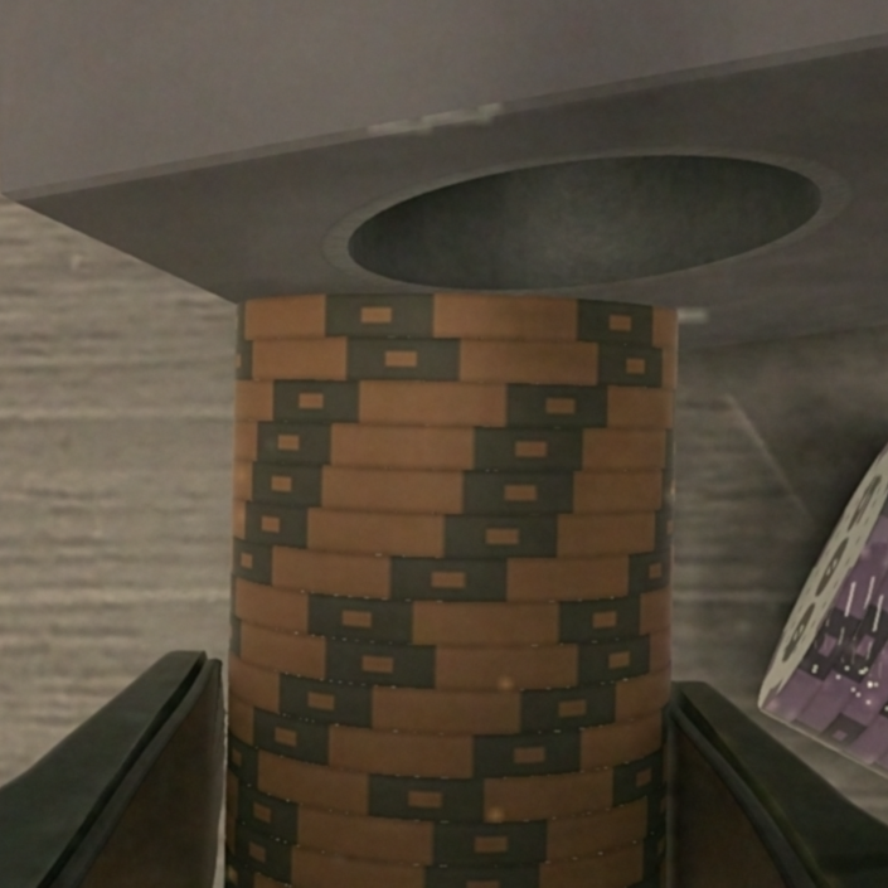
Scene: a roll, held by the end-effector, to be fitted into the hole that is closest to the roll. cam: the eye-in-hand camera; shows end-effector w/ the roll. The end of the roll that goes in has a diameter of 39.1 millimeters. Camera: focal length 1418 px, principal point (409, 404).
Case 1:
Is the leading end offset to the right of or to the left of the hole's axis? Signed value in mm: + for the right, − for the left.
-11.8
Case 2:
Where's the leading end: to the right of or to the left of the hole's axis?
Left
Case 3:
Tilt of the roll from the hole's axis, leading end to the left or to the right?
Right
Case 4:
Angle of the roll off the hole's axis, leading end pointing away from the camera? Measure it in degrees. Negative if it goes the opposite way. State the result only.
-8
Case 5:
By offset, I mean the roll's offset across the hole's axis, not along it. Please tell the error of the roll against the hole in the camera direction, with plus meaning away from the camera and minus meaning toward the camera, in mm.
-3.2 mm
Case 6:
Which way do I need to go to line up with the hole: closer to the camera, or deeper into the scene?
Deeper into the scene.
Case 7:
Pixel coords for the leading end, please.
(456, 310)
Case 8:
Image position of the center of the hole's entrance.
(580, 233)
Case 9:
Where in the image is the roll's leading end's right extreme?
(677, 314)
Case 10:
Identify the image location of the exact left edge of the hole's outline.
(349, 255)
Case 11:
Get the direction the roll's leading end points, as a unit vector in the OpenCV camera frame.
[0.02, -1.00, 0.00]
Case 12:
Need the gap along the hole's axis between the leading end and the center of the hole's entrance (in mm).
6.9
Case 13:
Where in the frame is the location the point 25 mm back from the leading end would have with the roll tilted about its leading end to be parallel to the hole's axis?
(478, 592)
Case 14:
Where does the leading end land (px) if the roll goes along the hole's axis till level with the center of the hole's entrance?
(450, 236)
